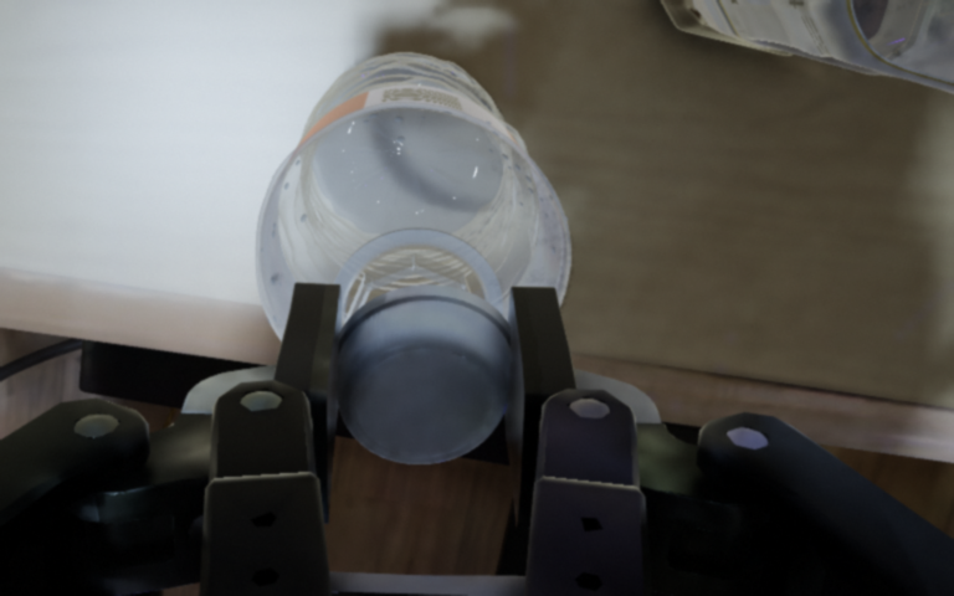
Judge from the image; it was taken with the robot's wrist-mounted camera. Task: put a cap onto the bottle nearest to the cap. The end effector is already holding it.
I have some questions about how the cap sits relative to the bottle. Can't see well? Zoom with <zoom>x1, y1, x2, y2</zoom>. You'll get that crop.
<zoom>240, 220, 540, 520</zoom>
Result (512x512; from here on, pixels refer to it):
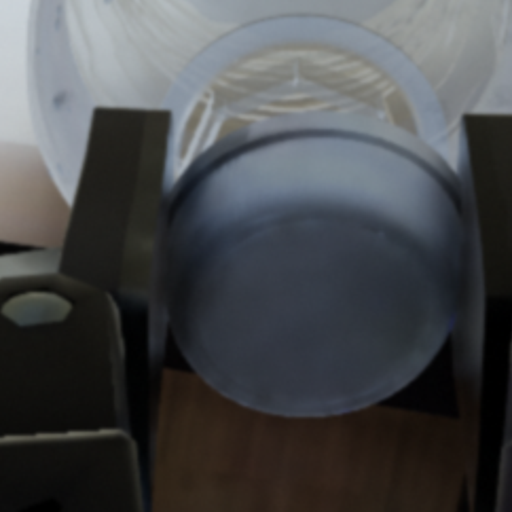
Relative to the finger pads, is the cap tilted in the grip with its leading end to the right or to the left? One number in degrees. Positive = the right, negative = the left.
0
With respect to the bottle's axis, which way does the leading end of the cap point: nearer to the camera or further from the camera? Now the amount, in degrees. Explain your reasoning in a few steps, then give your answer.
If it were straight, the cap would be seen about 20° from end-on
It's seen about 35° from end-on
Its tail end leans 35 - 20 = 15° further from the camera, so its leading end points nearer to the camera
=> nearer, 15°
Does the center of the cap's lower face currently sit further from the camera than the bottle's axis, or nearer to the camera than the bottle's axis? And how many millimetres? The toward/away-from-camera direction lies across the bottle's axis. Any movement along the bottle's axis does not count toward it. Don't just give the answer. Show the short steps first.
Leading end at (315, 235), bottle at (297, 194)
Gap along the axis ≈ 11.8 mm
Pushed straight on, it lands at (313, 195)
Its miss has a component of 1.9 px further from the camera
Scale that way ≈ 9.46 px/mm
Offset = 1.9 / 9.46 = 0.2 mm
=> further, 0.2 mm
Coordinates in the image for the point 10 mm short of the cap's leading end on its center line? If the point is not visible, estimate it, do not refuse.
(316, 299)
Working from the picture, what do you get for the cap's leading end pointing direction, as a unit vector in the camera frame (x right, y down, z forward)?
[-0.04, -0.53, 0.84]
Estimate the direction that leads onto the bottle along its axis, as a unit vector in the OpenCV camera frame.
[-0.07, -0.29, 0.96]
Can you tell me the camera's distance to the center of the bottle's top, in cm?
19.1 cm
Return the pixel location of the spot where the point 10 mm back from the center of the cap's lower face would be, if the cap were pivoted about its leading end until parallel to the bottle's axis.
(318, 273)
